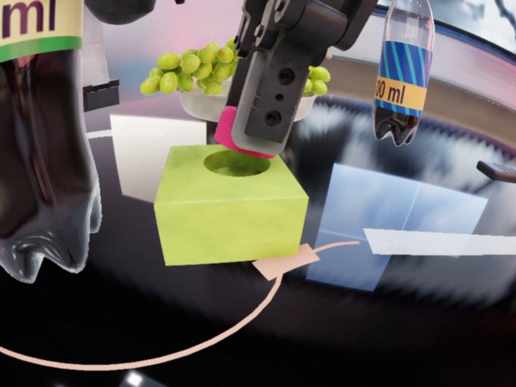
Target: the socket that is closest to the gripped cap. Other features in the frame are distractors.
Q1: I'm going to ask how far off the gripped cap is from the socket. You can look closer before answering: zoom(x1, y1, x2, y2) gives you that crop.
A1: zoom(160, 90, 300, 230)
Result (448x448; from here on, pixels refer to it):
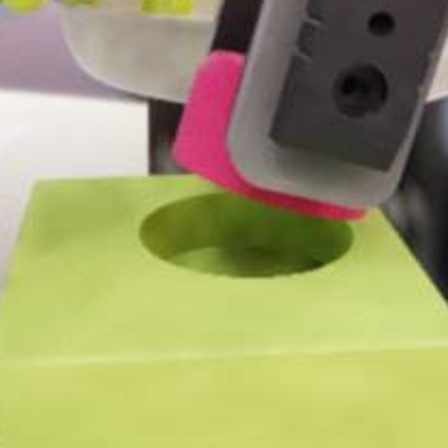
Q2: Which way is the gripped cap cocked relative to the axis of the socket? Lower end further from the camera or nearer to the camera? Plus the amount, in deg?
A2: Nearer, 7°
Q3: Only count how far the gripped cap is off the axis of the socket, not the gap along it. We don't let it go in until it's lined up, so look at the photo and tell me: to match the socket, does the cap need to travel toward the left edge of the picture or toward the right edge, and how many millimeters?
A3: Toward the left edge, 3 mm
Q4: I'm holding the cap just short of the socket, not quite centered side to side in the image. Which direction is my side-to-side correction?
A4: Leftward.
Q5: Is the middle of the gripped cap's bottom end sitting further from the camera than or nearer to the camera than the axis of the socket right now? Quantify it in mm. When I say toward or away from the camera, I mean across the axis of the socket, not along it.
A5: Further, 4 mm
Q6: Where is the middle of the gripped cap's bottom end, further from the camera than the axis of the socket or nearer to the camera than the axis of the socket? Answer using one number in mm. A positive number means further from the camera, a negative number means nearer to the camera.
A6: 4
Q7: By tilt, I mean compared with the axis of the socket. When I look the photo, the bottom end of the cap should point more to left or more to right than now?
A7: right
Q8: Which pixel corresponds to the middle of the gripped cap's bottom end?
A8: (270, 180)
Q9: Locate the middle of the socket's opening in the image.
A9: (246, 229)
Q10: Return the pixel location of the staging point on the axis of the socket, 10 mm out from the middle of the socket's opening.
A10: (248, 165)
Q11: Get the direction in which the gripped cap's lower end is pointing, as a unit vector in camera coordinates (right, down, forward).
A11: [-0.32, 0.88, 0.35]
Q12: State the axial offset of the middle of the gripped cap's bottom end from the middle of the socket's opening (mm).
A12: 6 mm
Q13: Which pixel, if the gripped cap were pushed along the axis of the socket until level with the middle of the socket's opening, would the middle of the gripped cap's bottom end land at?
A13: (268, 220)
